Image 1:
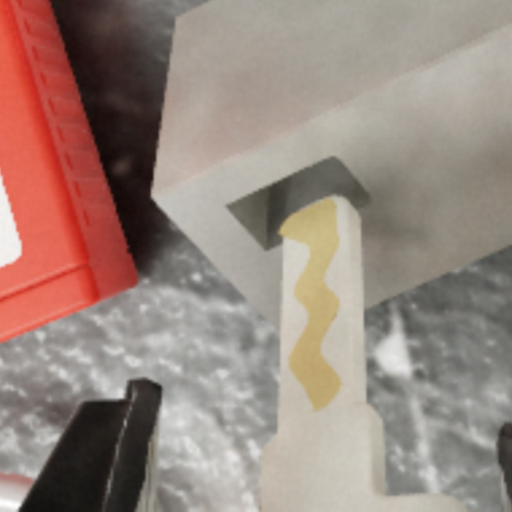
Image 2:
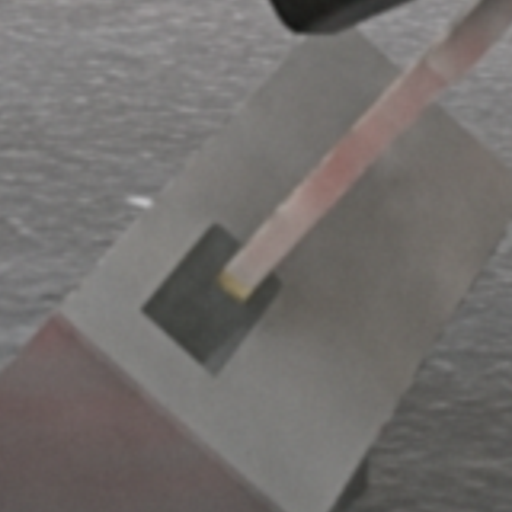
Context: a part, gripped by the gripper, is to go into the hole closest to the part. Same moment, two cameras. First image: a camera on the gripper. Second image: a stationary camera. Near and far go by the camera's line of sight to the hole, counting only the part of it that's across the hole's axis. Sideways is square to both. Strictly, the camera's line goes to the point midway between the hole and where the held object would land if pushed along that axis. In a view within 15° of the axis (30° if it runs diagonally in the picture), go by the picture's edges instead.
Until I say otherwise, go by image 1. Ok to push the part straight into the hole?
Not yet. Shift the part 2 mm to the left. Then push it straight in.
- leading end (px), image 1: [319, 209]
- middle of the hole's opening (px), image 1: [299, 203]
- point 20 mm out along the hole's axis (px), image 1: [296, 396]
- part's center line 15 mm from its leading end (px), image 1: [319, 347]
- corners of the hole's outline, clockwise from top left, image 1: [224, 205], [335, 153], [375, 201], [266, 251]
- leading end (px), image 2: [239, 276]
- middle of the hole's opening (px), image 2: [214, 296]
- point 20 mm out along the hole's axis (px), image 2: [368, 142]
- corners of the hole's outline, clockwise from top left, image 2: [215, 219], [286, 283], [215, 378], [138, 309]
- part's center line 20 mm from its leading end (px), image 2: [390, 114]
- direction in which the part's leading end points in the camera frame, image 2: [-0.61, 0.62, 0.49]
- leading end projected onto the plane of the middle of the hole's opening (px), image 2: [230, 285]
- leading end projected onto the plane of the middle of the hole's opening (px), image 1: [319, 198]
